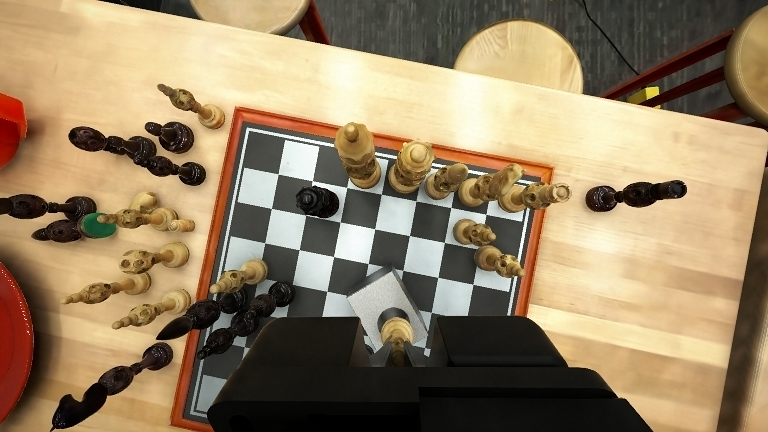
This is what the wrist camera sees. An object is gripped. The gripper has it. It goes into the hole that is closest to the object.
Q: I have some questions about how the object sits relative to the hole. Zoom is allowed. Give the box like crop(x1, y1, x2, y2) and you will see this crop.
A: crop(310, 262, 480, 432)
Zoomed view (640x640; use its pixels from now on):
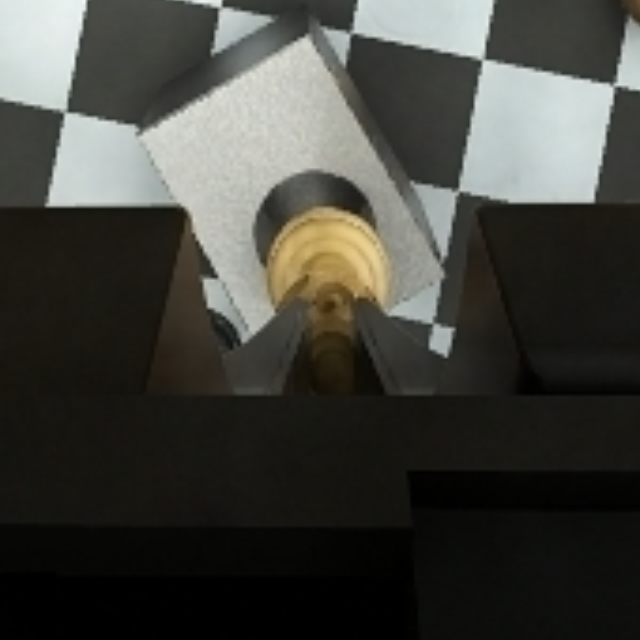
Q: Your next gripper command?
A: Swing the object's back end 13° away from the viewer, pivoting on its leading end. Shift the object 2.2 mm to the left and 4.1 mm toward the viewer. Then push it straight in.
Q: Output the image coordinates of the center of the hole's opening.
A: (315, 233)
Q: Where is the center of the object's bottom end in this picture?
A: (327, 274)
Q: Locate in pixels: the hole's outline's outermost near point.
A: (310, 170)
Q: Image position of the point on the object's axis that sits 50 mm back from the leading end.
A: (330, 344)
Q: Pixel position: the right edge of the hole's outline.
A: (378, 229)
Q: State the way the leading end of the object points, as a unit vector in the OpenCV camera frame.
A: [0.04, 0.25, 0.97]
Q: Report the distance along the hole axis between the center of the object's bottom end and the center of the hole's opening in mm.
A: 11.9 mm
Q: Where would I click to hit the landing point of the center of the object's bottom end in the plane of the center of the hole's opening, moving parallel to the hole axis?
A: (325, 250)
